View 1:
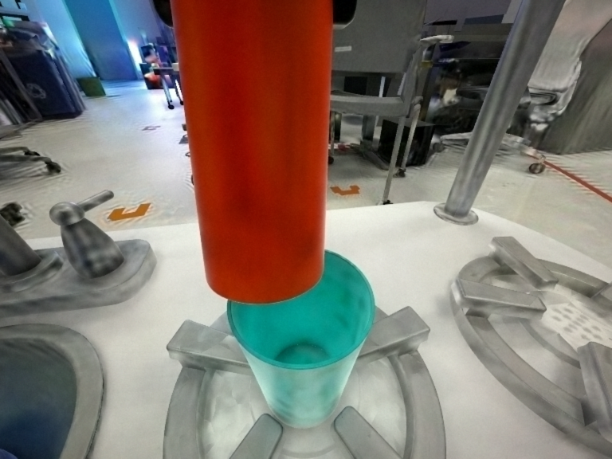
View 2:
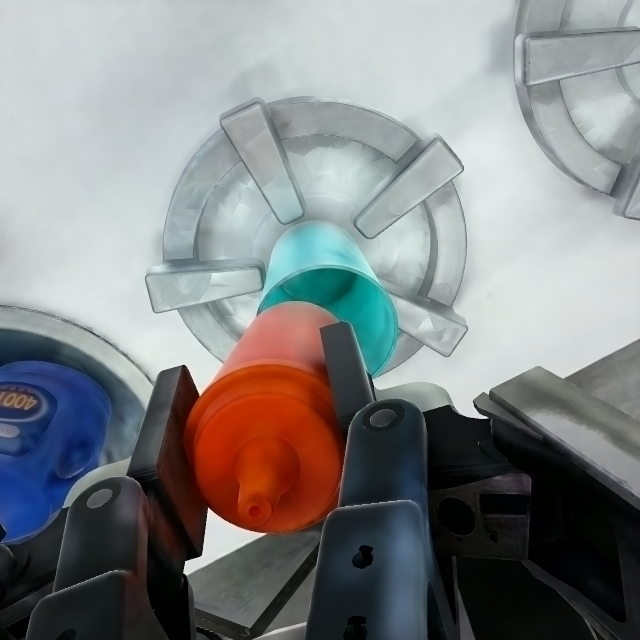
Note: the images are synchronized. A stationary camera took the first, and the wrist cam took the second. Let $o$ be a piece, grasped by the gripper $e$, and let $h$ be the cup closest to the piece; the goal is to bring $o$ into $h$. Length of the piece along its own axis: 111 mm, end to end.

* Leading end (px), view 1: (267, 269)
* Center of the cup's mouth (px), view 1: (301, 292)
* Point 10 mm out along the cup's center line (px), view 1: (301, 271)
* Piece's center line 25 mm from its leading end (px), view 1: (263, 192)
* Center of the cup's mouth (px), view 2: (326, 333)
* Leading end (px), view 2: (296, 354)
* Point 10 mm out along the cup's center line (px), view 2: (328, 346)
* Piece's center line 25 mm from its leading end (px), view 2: (292, 375)
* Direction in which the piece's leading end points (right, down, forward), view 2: [0.02, -0.18, 0.98]
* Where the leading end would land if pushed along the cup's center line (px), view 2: (295, 341)
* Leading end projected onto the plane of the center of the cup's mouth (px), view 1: (269, 290)
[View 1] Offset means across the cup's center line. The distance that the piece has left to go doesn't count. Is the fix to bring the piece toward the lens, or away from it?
Toward the lens, 2 mm.
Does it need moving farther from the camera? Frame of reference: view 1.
No.
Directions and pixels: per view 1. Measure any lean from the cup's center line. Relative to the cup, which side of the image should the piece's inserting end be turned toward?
Right
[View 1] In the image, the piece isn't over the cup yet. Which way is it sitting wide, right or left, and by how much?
Left, 11 mm
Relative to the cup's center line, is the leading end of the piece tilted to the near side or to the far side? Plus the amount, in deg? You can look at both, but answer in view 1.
15° to the near side
